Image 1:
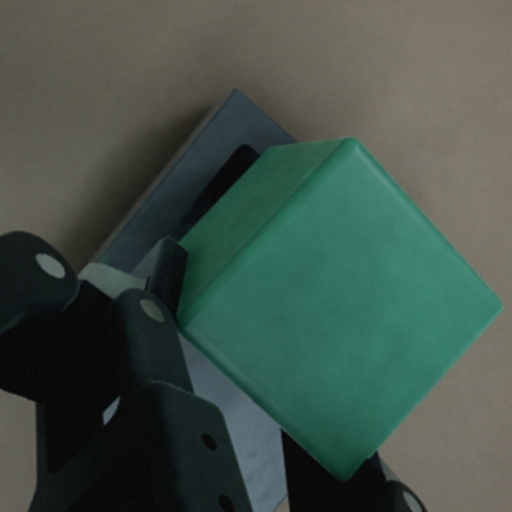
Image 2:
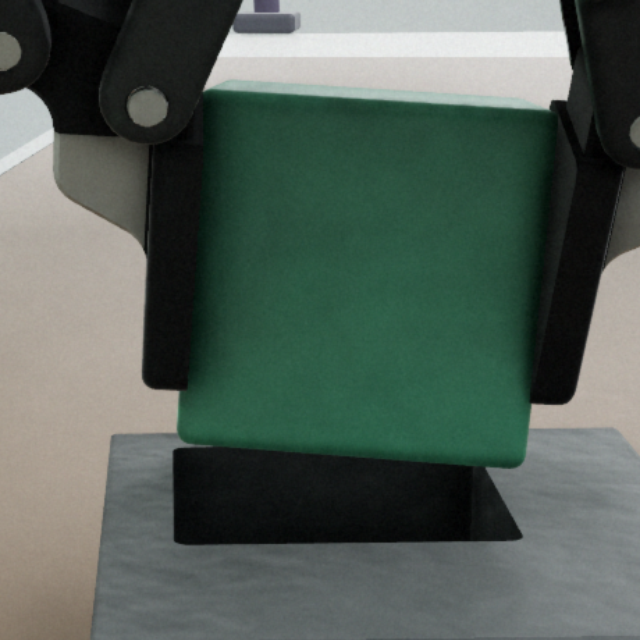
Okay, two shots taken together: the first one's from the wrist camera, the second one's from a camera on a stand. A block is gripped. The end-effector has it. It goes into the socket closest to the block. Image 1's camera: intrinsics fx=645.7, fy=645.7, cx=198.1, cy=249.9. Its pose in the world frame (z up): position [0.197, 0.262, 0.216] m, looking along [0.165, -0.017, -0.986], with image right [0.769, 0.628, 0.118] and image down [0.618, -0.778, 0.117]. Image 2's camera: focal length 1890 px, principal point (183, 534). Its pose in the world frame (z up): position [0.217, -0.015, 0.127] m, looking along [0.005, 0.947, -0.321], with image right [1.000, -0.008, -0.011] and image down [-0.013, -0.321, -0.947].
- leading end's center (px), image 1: (269, 276)
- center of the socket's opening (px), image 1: (254, 267)
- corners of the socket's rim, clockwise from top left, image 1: (243, 140), (375, 253), (265, 388), (128, 282)
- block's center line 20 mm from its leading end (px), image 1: (296, 289)
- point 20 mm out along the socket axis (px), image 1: (271, 279)
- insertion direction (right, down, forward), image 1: [-0.12, -0.12, 0.99]
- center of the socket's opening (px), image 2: (335, 490)
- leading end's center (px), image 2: (348, 424)
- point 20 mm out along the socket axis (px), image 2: (337, 365)
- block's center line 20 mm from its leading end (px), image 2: (359, 295)
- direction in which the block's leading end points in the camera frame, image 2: [-0.06, 0.96, 0.26]
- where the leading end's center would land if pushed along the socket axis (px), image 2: (347, 489)
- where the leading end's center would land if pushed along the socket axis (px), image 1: (261, 270)
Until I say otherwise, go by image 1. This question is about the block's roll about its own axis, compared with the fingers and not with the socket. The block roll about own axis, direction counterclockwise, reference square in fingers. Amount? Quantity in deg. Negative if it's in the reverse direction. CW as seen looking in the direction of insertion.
-6
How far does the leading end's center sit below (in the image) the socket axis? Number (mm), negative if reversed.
1
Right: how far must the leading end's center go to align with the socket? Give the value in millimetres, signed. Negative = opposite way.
-2
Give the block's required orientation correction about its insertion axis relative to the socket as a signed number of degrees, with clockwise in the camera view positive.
-5°
